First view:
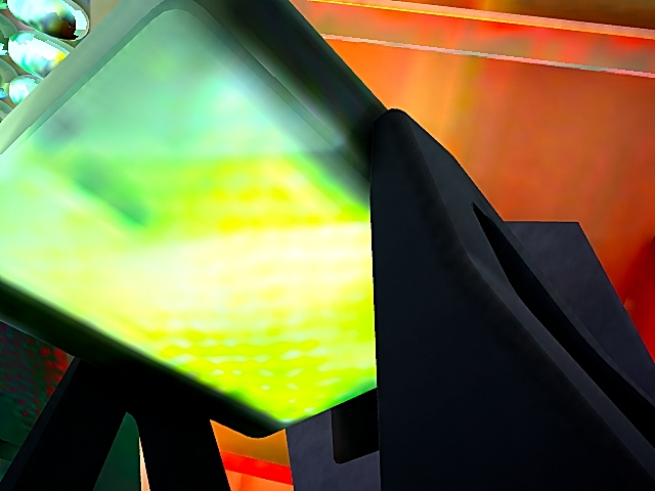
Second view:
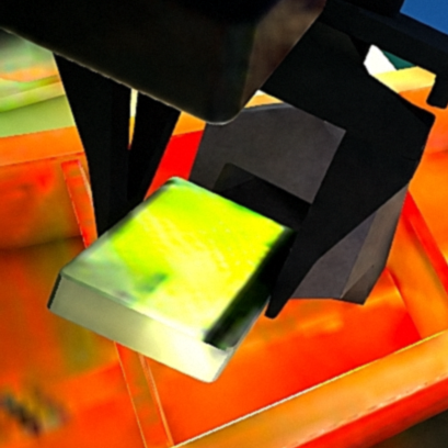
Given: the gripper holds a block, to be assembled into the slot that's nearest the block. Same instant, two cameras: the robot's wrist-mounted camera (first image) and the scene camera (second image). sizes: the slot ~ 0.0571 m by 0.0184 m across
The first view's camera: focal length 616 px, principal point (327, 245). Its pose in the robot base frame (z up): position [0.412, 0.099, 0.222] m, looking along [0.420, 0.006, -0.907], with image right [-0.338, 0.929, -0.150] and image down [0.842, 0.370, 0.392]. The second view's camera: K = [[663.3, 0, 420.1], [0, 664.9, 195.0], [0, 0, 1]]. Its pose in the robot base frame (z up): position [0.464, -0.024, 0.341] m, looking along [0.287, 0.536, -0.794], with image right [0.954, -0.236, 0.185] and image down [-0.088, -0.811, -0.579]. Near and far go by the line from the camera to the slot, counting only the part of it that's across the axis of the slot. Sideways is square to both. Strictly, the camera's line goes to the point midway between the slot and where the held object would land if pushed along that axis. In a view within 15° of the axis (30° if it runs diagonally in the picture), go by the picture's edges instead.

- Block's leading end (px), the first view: (376, 346)
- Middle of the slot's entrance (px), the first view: (440, 383)
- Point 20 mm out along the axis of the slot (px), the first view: (402, 354)
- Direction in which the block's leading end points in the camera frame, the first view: [0.63, 0.52, 0.58]
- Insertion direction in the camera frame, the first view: [0.49, 0.45, 0.75]
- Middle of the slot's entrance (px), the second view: (274, 207)
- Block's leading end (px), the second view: (233, 221)
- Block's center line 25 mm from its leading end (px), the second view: (200, 256)
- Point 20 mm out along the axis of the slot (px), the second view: (250, 220)
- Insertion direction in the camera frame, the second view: [0.24, -0.22, 0.94]
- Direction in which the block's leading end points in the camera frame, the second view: [0.18, -0.44, 0.88]
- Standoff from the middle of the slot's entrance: 34.5 mm
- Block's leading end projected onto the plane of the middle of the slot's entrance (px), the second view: (276, 199)
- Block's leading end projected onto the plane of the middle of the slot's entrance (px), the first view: (447, 399)
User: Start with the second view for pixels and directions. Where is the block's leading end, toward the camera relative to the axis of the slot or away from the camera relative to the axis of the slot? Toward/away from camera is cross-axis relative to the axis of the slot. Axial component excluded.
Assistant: Toward
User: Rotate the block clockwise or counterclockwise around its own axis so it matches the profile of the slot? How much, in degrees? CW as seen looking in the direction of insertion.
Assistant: Counterclockwise, 2°
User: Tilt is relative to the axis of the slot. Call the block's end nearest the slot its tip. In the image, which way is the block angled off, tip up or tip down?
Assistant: Tip up
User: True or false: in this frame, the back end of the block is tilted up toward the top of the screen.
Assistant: False
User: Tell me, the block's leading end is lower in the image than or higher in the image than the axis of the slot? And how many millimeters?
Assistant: Higher, 2.7 mm
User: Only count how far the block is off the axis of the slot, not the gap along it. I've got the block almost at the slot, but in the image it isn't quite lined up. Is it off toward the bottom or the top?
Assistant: top
